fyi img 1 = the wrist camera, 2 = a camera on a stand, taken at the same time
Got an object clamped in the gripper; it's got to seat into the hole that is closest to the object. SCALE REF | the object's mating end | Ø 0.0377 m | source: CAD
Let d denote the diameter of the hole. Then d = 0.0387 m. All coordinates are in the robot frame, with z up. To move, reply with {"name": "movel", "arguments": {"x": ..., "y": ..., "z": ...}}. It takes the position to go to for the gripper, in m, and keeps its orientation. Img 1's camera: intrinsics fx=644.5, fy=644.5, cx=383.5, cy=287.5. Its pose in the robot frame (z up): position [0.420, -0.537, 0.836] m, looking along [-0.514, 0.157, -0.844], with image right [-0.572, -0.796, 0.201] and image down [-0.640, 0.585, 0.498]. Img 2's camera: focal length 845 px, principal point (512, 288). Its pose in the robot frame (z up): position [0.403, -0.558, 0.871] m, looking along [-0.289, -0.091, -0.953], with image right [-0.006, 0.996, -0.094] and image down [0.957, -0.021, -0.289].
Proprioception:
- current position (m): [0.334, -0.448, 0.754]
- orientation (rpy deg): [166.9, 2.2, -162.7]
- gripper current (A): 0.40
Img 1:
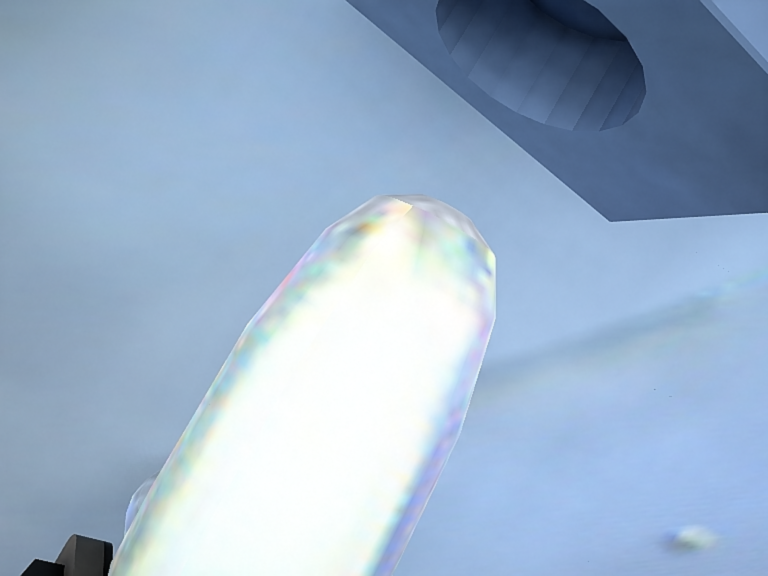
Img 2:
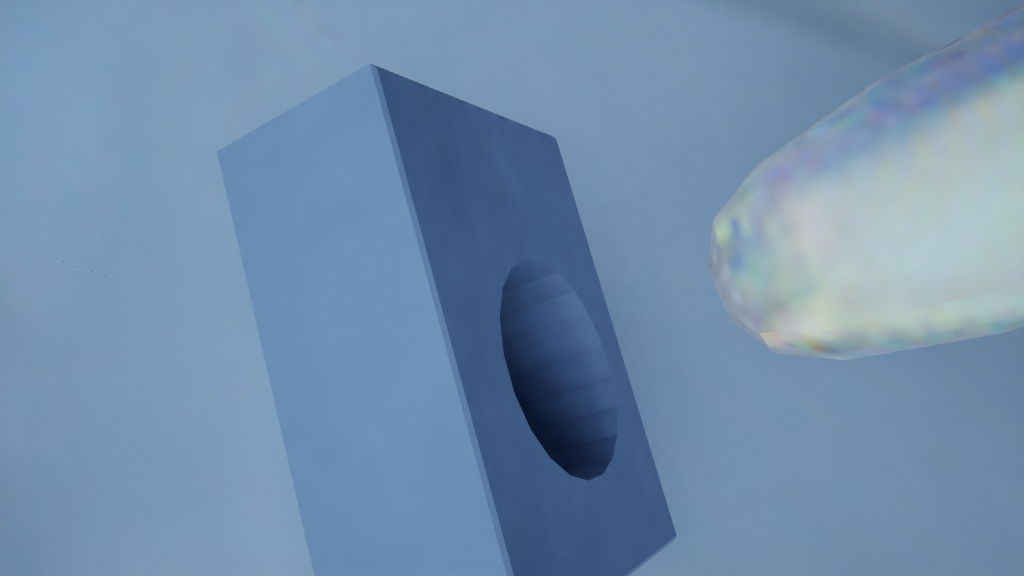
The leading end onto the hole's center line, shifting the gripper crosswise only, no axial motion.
{"name": "movel", "arguments": {"x": 0.341, "y": -0.452, "z": 0.764}}

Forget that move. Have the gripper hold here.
{"name": "movel", "arguments": {"x": 0.334, "y": -0.448, "z": 0.754}}
